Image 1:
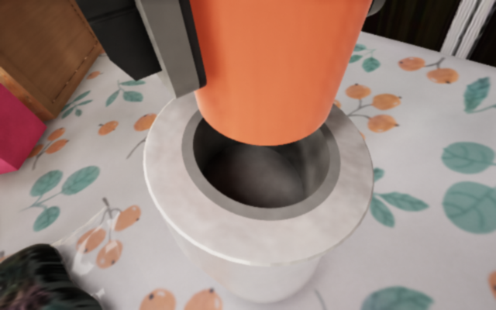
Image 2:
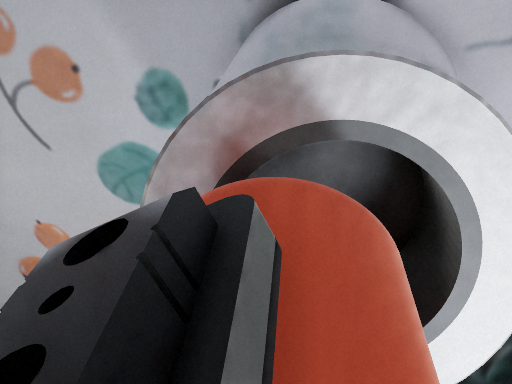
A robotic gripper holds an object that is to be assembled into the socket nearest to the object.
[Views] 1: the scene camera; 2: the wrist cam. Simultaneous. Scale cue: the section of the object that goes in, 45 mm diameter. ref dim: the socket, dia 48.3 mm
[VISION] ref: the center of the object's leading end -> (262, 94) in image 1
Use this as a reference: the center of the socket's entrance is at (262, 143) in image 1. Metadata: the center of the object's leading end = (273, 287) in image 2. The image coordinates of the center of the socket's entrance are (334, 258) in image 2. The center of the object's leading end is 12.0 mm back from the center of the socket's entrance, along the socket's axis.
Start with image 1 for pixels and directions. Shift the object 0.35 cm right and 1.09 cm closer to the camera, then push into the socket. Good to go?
No. Swing the object's tail end 6.6° right and 2.4° farther from the camera, pivoting on its leading end. Then make that move, and guide it straight in.
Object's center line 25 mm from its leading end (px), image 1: (266, 17)
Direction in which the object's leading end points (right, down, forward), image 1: [0.02, 0.55, 0.83]
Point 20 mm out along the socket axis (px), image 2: (342, 316)
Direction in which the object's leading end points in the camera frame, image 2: [0.08, -0.45, 0.89]
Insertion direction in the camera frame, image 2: [0.09, -0.34, 0.94]
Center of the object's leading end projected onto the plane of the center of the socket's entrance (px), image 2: (276, 256)
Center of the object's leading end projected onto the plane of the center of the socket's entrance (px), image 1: (258, 119)
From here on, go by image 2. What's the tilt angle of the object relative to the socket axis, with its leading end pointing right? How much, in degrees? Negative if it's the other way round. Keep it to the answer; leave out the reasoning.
0.1
